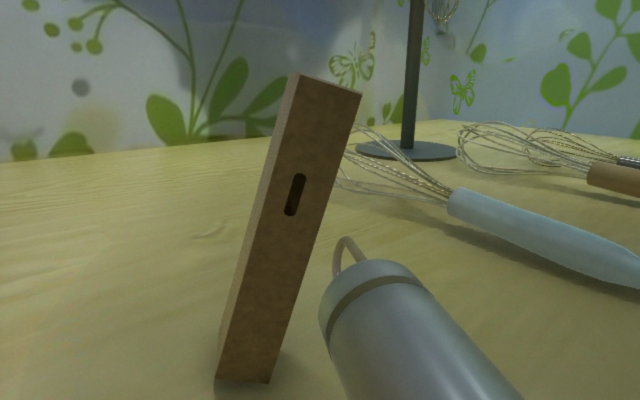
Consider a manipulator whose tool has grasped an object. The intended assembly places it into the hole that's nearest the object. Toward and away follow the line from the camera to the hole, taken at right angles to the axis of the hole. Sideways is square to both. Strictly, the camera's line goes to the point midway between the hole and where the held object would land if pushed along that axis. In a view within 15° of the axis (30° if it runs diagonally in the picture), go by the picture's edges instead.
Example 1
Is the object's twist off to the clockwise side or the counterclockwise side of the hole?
counterclockwise
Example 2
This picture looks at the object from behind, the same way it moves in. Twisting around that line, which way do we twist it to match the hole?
Clockwise.
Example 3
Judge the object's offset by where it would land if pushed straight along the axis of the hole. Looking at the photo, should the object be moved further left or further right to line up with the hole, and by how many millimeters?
Further left, 3.2 mm
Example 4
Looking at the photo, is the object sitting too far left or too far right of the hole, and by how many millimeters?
Too far right, 3.2 mm
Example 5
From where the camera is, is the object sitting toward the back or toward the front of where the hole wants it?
back
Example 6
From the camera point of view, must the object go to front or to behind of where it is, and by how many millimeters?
To front, 6.6 mm
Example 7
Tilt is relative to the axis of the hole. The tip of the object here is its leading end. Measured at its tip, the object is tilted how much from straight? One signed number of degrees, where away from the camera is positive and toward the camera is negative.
-3°
